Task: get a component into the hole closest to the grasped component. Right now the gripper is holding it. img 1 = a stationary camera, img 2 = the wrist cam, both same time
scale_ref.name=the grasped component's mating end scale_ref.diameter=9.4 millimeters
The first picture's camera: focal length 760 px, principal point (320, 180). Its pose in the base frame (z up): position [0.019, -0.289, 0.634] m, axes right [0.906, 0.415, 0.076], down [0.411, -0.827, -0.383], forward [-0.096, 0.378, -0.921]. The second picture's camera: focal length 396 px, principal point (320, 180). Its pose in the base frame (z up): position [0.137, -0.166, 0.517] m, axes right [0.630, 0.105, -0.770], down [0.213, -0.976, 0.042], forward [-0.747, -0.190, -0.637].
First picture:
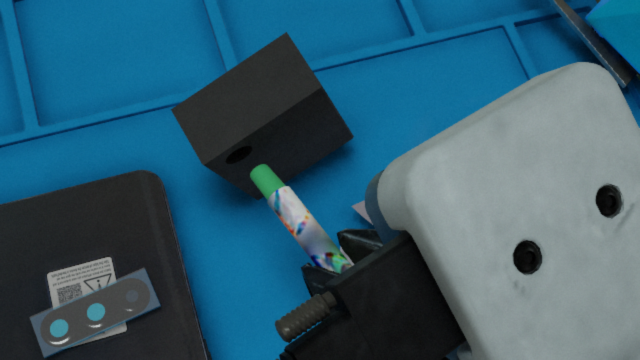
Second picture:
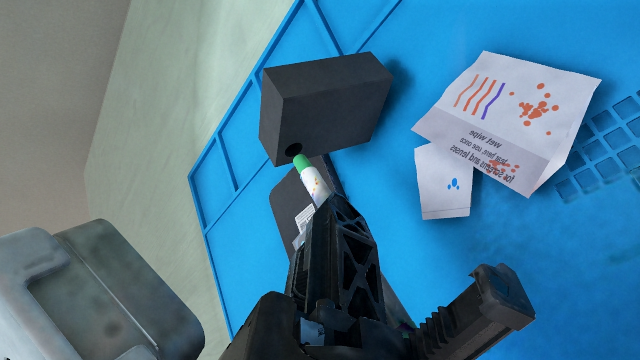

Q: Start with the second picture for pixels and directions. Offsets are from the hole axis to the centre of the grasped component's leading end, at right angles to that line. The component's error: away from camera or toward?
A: Toward the camera.

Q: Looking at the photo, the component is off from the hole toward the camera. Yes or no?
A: Yes

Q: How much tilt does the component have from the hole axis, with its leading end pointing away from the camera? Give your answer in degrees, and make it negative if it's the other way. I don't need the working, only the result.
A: 8

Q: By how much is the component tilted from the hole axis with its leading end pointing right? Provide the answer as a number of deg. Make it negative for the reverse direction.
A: 0
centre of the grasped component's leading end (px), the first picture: (257, 169)
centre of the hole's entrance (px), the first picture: (239, 155)
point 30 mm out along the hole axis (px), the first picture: (281, 226)
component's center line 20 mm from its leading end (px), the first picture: (291, 213)
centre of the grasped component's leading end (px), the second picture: (298, 158)
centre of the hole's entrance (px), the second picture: (293, 149)
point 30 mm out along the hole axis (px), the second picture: (319, 191)
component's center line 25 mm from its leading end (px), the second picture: (318, 191)
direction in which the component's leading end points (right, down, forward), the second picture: [-0.42, -0.67, 0.61]
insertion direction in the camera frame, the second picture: [-0.46, -0.73, 0.50]
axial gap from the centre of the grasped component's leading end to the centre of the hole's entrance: 9 mm
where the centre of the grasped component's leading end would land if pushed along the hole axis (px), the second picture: (291, 146)
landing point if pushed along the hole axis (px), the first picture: (245, 148)
